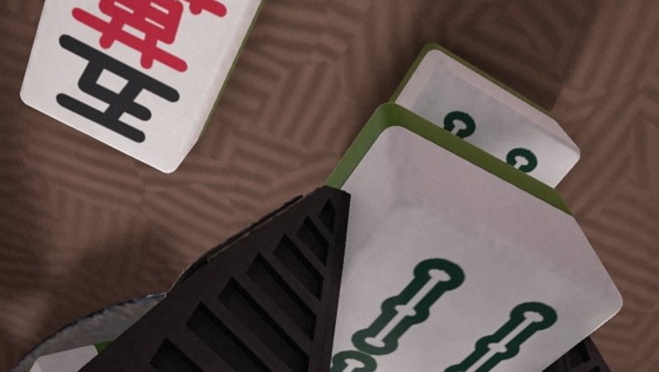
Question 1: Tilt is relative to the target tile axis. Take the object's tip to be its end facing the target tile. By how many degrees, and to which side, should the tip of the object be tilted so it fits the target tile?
4° to the right

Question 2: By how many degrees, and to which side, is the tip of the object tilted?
4° to the left

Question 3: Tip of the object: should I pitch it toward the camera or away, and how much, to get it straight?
Away, 9°

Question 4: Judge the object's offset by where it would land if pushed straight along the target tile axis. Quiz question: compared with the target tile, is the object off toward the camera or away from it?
Toward it

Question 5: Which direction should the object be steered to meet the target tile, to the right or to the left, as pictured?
It should be steered to the right.
